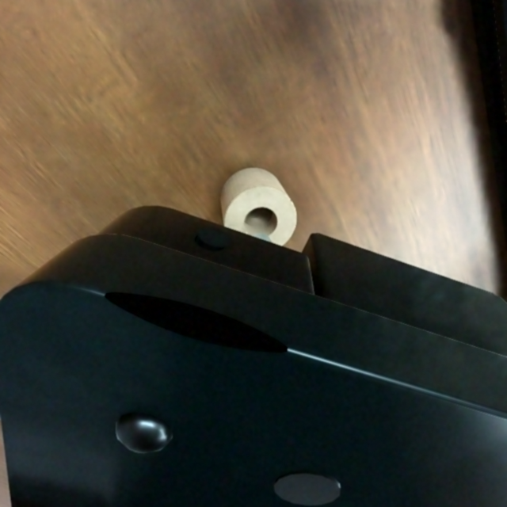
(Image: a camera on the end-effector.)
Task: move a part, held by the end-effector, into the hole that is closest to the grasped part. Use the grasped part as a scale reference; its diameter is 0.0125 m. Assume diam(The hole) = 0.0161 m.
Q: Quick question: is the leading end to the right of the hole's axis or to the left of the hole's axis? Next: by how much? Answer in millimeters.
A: 4.4 mm left
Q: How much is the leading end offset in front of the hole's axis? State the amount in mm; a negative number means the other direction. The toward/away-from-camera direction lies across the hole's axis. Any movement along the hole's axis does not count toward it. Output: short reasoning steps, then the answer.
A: Leading end at [257, 244], hole at [260, 222]
Gap along the axis ≈ 7.7 mm
Pushed straight in, it lands at [255, 236]
Its miss has a component of 11.5 px away from the viewer
Scale that way ≈ 1.86 px/mm
Offset = 11.5 / 1.86 = 6.2 mm
So: -6.2
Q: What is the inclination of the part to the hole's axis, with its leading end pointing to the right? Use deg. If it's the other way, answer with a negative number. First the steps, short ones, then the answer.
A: Leading end at [257, 244]
10 mm back along its center line: [263, 256]
If it were straight, that would be at [261, 255]
The difference has a component of 2.0 px to the right
At about 2.31 px/mm, that's 2.0 / 2.31 = 0.9 mm
Its rear end leans asin(0.9 / 10) = 5° that way, so its leading end points to the left
So: -5
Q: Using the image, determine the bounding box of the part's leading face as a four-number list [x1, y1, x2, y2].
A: [244, 232, 270, 255]
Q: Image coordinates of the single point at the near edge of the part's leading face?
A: [254, 233]
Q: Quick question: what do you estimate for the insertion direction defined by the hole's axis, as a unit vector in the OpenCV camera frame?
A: [-0.13, -0.51, 0.85]
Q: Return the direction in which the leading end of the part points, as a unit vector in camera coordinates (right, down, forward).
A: [-0.23, -0.53, 0.81]
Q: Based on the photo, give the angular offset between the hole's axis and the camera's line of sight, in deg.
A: 27
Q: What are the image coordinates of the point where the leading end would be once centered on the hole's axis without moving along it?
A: [263, 230]
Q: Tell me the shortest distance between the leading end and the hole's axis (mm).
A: 7.6
